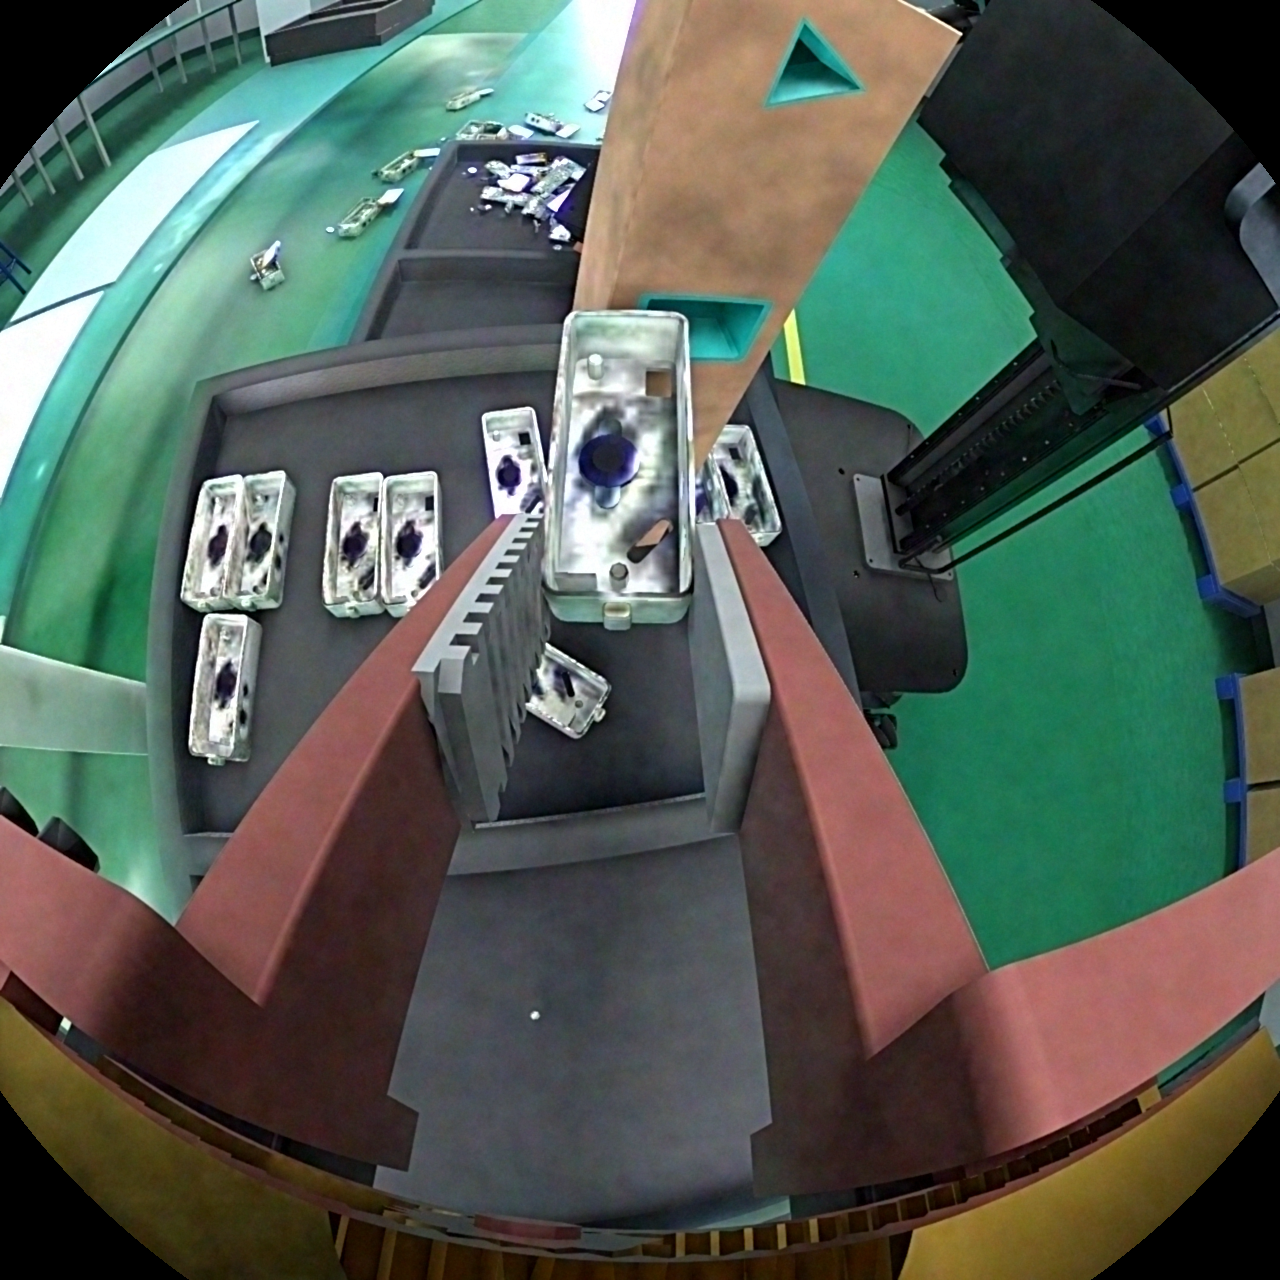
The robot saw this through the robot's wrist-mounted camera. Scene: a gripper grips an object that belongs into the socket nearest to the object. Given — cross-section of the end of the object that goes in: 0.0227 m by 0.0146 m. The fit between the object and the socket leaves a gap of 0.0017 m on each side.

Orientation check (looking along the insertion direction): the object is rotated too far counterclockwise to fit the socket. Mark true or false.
True
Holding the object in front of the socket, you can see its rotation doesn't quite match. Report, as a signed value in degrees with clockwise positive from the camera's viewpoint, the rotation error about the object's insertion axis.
-10 degrees
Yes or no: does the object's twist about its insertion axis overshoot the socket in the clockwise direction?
No
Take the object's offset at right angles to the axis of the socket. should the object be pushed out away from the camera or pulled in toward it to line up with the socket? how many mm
pushed out away from the camera, 12.2 mm
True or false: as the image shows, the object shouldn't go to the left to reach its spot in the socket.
True
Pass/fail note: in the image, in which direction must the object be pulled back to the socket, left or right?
Right
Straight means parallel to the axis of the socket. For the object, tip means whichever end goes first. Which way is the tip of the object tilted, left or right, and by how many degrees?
Right, 14 degrees
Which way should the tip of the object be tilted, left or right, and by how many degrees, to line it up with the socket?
Left, 14 degrees
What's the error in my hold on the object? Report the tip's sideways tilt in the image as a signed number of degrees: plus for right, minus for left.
14°
